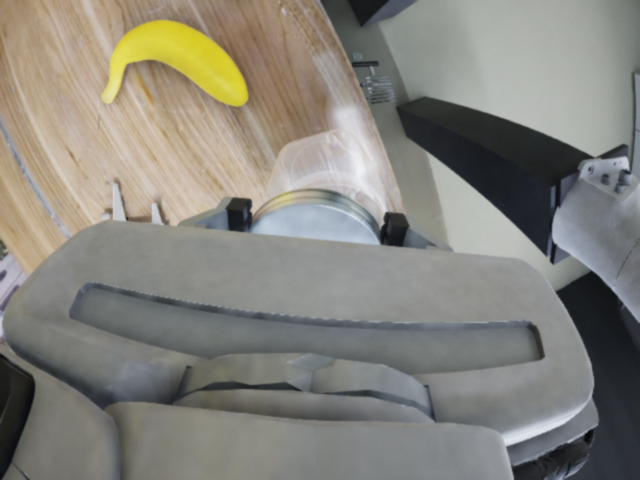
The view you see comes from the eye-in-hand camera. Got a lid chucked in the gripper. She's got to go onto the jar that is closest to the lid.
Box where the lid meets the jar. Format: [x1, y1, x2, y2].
[140, 90, 400, 350]
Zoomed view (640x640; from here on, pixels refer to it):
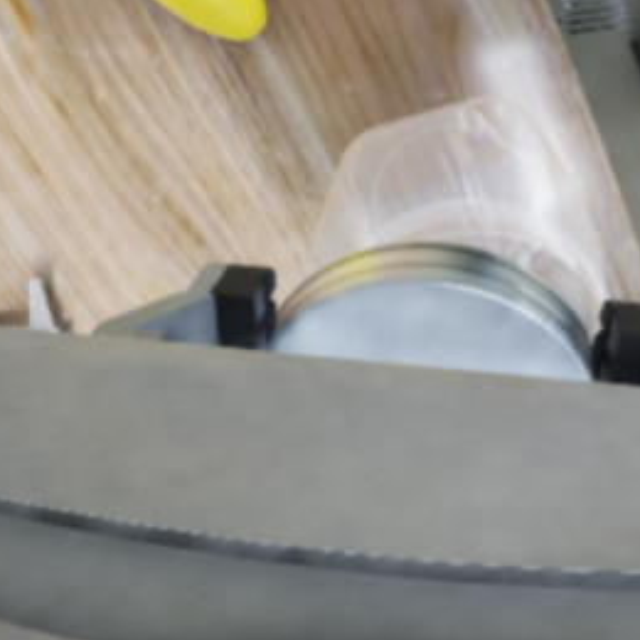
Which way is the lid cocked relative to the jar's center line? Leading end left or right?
right
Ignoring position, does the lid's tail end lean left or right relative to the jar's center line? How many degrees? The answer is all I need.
left, 4 deg
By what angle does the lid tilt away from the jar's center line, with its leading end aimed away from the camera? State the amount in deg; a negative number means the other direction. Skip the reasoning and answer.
-5
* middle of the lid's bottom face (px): (427, 391)
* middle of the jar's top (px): (473, 364)
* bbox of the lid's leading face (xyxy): [262, 239, 597, 502]
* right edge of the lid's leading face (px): (596, 387)
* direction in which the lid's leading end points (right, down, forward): [0.04, -0.62, 0.79]
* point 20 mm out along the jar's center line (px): (479, 408)
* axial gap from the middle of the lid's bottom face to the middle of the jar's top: 13 mm
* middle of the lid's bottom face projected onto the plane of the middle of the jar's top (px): (427, 362)
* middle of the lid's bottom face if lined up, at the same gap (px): (477, 392)
